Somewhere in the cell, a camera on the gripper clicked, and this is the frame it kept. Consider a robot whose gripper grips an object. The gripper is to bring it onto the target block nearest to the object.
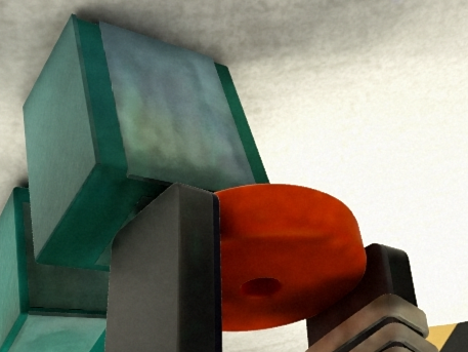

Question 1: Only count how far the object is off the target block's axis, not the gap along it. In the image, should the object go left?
Yes

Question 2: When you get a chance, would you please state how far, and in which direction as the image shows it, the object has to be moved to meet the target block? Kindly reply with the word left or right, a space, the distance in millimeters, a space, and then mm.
left 15 mm

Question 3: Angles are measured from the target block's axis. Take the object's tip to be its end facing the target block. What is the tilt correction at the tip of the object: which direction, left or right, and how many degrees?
Left, 8°

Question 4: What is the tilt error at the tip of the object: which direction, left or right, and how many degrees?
Right, 8°

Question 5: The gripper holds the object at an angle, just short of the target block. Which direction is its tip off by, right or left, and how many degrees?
Right, 8 degrees

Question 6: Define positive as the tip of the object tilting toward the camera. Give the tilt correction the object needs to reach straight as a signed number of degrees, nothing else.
-4
